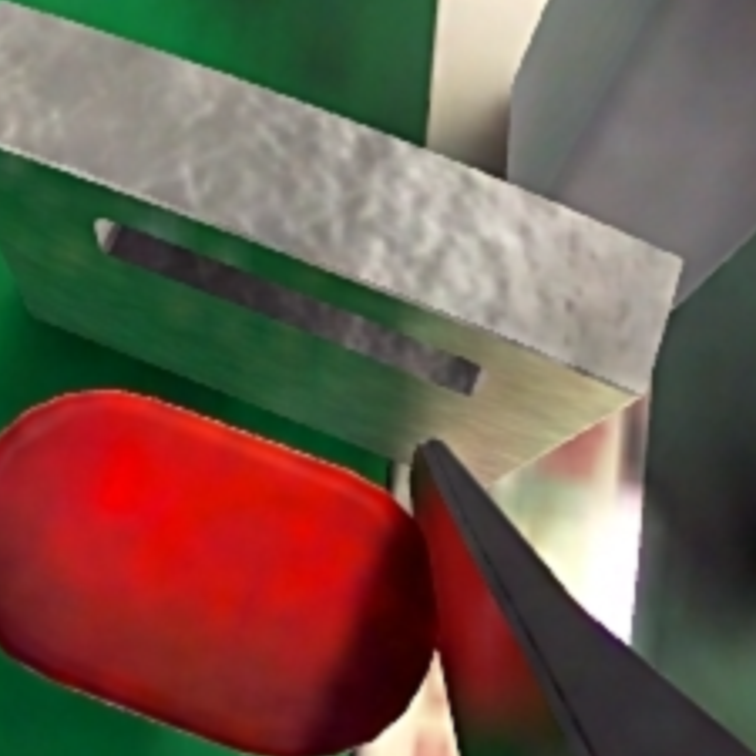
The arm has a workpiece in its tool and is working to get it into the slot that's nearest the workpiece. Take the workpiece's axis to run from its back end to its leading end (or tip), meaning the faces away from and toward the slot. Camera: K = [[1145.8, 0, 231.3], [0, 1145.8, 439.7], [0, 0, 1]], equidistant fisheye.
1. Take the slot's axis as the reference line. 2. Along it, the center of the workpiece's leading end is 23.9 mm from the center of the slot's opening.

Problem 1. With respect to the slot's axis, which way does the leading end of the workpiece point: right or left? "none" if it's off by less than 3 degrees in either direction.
none
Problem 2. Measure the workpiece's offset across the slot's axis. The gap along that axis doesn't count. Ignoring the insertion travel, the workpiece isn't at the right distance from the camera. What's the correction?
Move it farther from the camera.
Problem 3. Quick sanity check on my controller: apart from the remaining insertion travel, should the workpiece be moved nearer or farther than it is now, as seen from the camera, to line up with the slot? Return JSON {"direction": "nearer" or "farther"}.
{"direction": "farther"}
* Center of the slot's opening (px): (288, 307)
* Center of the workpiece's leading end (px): (250, 439)
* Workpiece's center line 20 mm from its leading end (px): (189, 602)
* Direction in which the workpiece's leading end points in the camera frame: [0.35, -0.92, 0.17]
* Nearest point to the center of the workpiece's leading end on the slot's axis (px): (224, 463)
